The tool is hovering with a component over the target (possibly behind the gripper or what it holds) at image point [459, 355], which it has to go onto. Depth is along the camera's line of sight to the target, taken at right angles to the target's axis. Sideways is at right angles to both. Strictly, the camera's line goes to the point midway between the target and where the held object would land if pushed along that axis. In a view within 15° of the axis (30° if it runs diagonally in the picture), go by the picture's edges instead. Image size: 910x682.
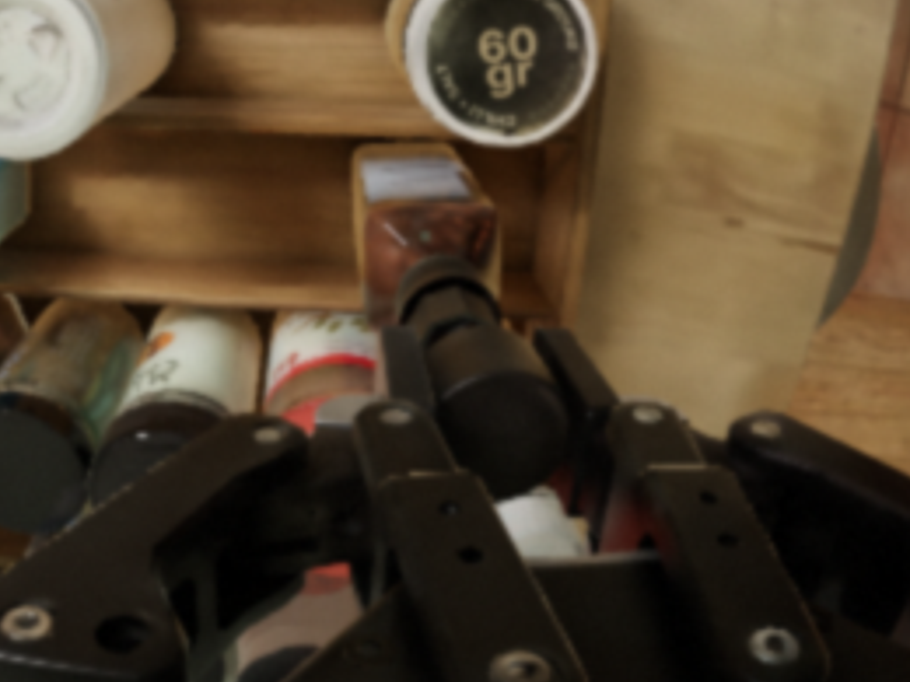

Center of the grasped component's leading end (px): [478, 387]
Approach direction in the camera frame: [0.02, -0.28, 0.96]
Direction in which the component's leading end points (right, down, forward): [0.02, -0.27, 0.96]
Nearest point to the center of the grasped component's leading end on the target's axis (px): [481, 422]
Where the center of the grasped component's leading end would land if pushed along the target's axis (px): [455, 324]
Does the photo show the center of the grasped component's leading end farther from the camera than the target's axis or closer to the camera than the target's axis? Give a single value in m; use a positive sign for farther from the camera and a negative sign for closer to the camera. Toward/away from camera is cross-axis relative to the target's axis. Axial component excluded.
-0.008
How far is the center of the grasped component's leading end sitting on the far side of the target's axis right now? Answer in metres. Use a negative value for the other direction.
-0.008
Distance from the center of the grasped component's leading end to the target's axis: 0.008 m
